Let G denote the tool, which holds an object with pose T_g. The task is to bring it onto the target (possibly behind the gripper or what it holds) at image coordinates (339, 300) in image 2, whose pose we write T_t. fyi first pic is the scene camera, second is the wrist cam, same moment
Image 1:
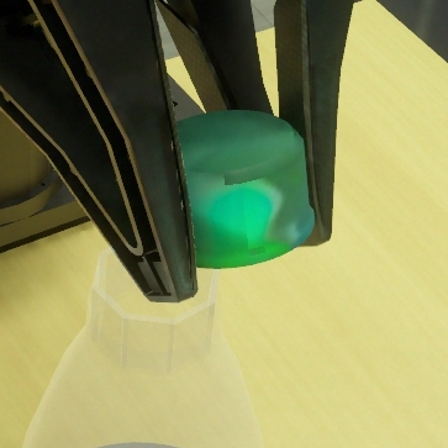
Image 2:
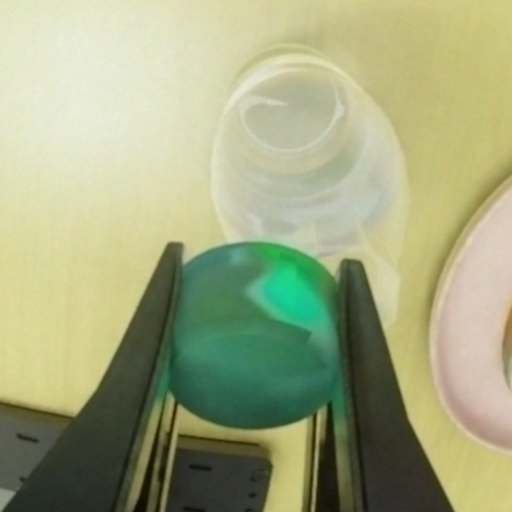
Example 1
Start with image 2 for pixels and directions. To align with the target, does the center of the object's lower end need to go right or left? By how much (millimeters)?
right, 15.9 mm
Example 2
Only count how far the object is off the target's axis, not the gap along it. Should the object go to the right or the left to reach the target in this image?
The right
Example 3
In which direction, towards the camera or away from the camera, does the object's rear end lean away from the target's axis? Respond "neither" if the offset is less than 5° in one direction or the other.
away
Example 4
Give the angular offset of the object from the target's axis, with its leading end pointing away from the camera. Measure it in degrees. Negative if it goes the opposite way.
-18
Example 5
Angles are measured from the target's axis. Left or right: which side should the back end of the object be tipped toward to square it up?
Right
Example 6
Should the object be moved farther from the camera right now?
Yes
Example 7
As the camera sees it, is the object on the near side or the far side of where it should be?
the near side
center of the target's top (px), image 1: (157, 277)
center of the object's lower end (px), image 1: (232, 226)
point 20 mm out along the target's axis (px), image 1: (163, 200)
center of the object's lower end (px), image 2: (254, 306)
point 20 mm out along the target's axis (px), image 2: (352, 354)
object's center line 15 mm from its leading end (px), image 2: (251, 370)
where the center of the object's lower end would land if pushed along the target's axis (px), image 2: (254, 292)
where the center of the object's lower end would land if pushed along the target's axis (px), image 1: (229, 248)
